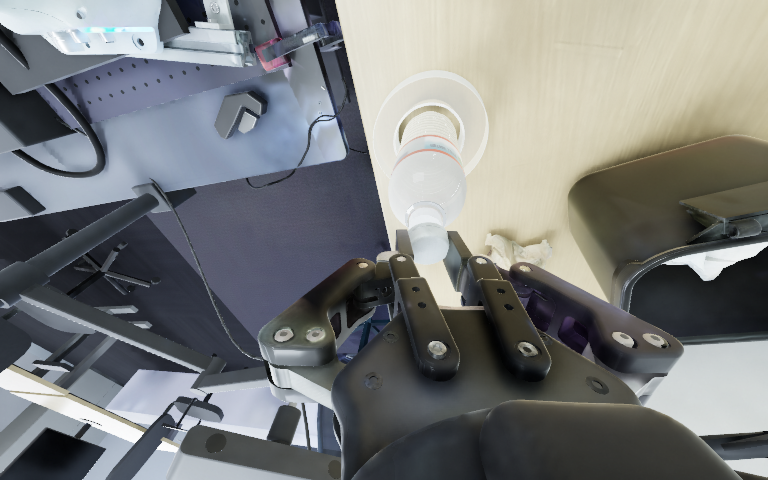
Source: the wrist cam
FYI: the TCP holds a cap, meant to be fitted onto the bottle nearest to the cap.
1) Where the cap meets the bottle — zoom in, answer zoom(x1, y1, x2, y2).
zoom(370, 170, 470, 270)
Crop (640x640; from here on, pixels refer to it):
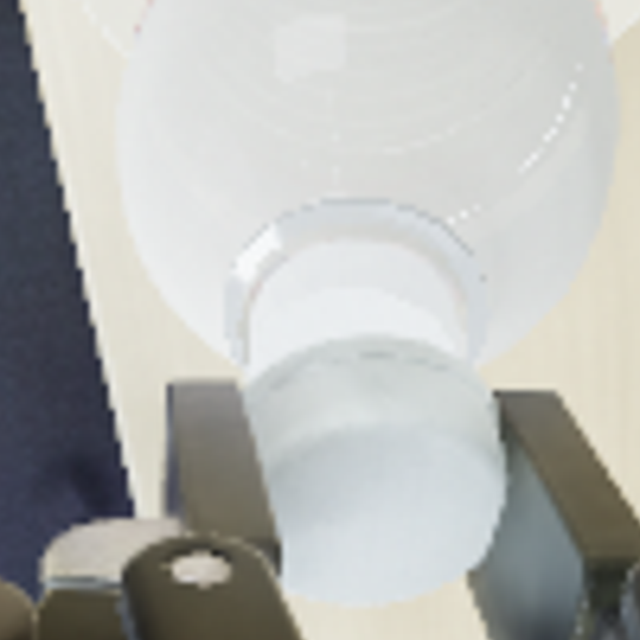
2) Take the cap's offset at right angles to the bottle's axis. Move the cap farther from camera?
No
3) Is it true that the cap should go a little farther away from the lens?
No
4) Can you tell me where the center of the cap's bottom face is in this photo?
[358, 438]
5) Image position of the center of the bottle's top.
[351, 376]
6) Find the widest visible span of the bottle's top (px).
212 px
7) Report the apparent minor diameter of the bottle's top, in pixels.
170 px
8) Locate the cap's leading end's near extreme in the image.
[365, 332]
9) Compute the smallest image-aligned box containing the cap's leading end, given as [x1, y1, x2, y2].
[220, 333, 499, 531]
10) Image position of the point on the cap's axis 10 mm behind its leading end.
[369, 509]
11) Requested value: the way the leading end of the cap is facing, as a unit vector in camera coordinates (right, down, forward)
[0.01, -0.70, 0.72]
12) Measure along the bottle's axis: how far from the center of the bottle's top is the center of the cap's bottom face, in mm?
8.7 mm
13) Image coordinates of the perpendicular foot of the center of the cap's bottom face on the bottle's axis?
[348, 426]
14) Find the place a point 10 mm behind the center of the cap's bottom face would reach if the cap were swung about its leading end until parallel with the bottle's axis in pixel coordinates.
[356, 502]
